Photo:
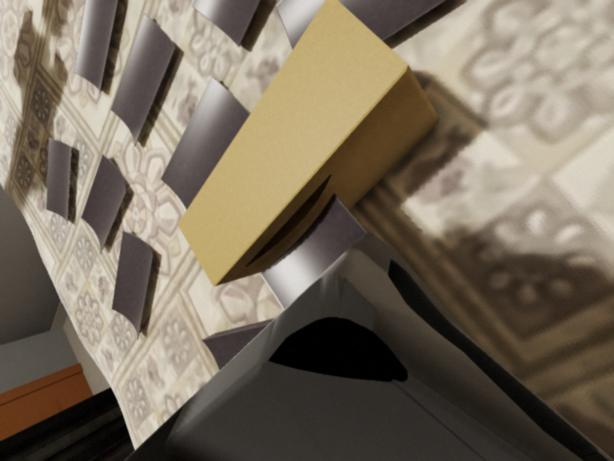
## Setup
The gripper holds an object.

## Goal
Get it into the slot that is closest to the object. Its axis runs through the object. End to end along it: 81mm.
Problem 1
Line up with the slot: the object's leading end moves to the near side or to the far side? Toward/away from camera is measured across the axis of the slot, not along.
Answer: Near side

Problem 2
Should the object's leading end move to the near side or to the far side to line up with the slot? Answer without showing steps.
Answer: Near side

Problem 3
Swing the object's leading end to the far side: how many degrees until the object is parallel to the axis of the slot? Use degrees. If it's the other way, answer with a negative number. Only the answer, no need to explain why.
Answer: -2

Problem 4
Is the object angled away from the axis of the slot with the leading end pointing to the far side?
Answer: Yes

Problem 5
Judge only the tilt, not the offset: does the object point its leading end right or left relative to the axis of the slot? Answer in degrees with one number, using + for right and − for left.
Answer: -1

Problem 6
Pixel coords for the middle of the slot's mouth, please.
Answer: [290, 225]

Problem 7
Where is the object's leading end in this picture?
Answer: [297, 236]

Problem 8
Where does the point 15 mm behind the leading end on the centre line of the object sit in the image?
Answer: [319, 266]

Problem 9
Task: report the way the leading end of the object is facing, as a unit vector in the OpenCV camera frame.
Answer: [-0.58, -0.75, 0.32]

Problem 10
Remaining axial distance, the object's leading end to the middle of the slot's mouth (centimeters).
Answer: 0.3 cm

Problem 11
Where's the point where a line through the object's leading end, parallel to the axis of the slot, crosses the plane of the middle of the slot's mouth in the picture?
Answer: [292, 230]

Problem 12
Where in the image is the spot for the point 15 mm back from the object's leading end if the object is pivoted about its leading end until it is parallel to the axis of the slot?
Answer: [319, 267]
